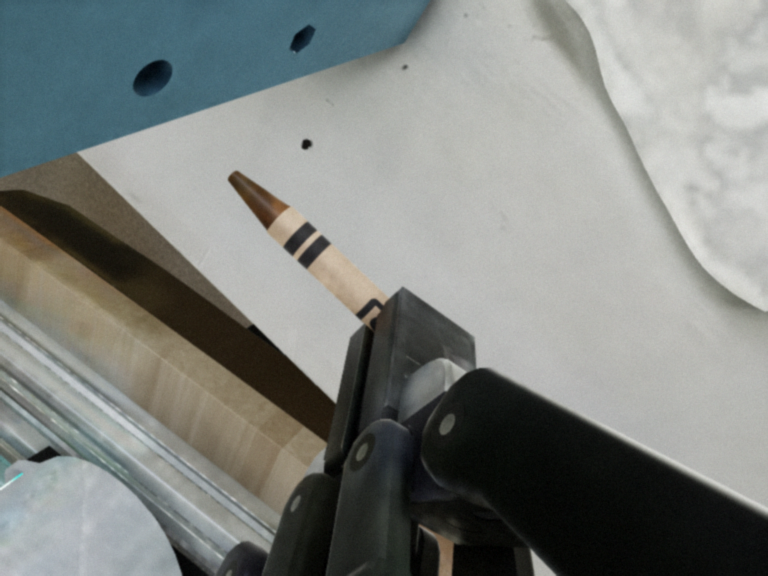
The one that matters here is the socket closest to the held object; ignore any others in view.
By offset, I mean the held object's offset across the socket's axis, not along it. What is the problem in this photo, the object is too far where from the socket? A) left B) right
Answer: A

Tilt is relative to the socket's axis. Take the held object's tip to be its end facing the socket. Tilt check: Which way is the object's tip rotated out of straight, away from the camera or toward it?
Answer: The tip is rotated 5.9° toward the camera.

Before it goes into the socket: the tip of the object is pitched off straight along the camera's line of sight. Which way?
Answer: Toward the lens

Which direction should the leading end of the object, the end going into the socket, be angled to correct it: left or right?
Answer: right

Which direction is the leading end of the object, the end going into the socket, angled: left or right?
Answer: left

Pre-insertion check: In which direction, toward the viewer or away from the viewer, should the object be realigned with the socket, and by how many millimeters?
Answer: Toward the viewer, 1.7 mm

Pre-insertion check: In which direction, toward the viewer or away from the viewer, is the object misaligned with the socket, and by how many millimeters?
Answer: Away from the viewer, 1.7 mm
